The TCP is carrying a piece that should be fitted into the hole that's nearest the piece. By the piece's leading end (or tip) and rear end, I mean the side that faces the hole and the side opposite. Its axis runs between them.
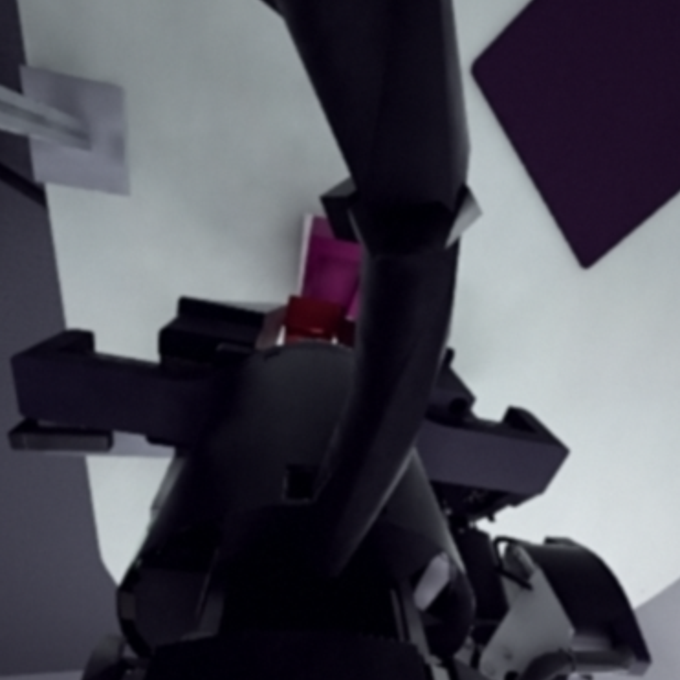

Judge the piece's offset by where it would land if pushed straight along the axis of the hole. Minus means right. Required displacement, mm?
-14.4 mm

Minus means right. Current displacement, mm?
14.4 mm

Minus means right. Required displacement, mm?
-14.4 mm

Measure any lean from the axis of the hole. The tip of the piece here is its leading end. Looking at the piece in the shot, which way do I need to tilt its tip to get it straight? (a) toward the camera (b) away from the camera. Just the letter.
b

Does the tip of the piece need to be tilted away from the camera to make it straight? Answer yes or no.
yes

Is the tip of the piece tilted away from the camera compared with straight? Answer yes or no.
no
